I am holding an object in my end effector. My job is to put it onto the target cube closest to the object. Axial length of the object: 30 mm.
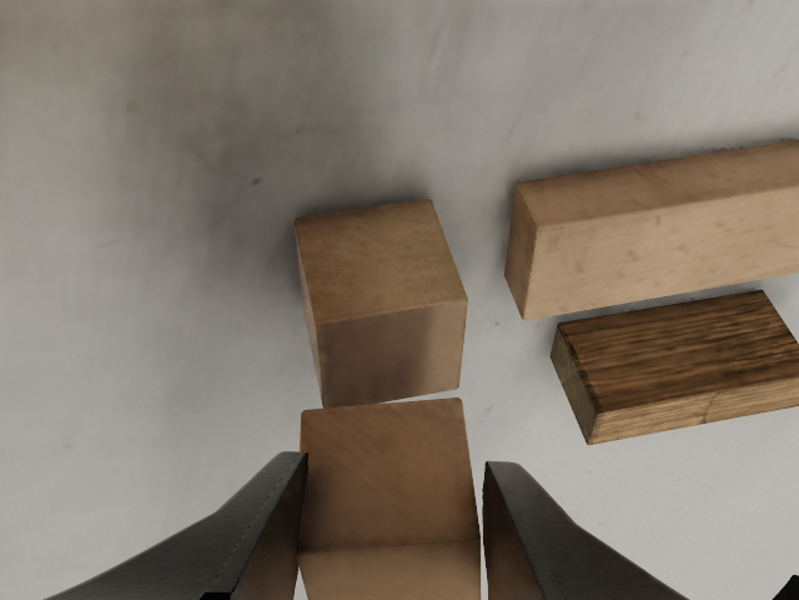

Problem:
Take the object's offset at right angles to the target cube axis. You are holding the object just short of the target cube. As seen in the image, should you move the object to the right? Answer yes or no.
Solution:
Yes
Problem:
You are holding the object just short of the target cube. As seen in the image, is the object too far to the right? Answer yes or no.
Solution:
No
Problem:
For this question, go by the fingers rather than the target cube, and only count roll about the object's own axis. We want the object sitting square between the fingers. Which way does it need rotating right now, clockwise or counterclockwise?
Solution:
It needs rotating clockwise, by 5°.
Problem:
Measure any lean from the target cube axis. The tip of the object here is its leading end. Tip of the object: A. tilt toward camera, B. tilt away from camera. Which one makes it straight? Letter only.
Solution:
A
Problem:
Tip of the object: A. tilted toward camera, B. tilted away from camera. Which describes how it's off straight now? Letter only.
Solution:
B
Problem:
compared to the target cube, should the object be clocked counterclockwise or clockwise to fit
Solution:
clockwise
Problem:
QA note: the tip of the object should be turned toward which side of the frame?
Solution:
Left
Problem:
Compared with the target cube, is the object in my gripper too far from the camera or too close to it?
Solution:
It's too far from the camera.
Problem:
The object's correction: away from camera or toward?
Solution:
Toward the camera.
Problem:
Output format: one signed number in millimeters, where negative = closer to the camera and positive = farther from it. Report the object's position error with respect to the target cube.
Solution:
6
